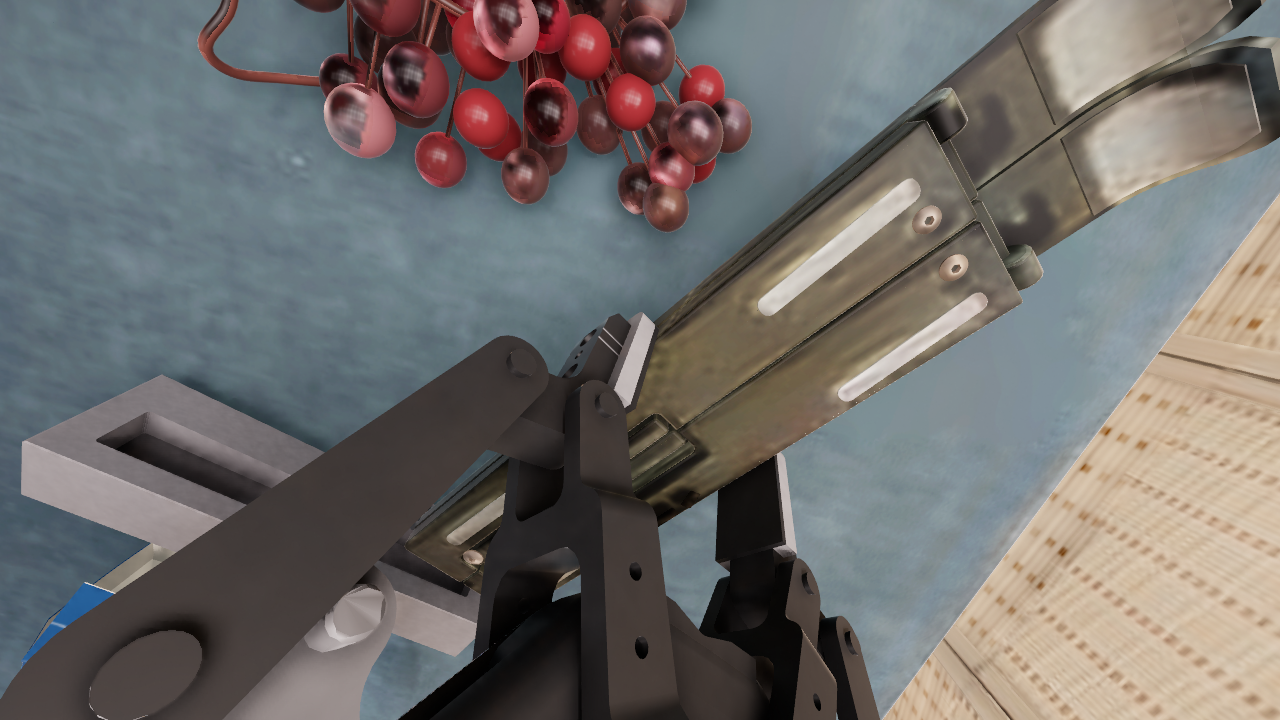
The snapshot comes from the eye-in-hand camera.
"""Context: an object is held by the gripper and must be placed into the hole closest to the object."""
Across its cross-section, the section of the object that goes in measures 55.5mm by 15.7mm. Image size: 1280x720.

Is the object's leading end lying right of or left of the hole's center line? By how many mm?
right, 22 mm
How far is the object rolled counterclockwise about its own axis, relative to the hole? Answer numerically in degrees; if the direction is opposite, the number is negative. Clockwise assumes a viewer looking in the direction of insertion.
-1
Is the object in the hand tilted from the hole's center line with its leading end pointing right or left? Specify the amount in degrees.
left, 9°
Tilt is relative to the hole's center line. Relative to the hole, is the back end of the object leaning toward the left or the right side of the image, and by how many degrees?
Toward the right side, 9 degrees
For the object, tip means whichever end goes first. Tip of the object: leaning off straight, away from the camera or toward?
Toward
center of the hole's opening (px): [412, 551]
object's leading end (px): [468, 566]
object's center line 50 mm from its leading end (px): [548, 509]
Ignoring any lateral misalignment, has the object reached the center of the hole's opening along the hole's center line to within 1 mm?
no
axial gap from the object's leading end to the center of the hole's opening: 10 mm
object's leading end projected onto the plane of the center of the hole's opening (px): [458, 577]
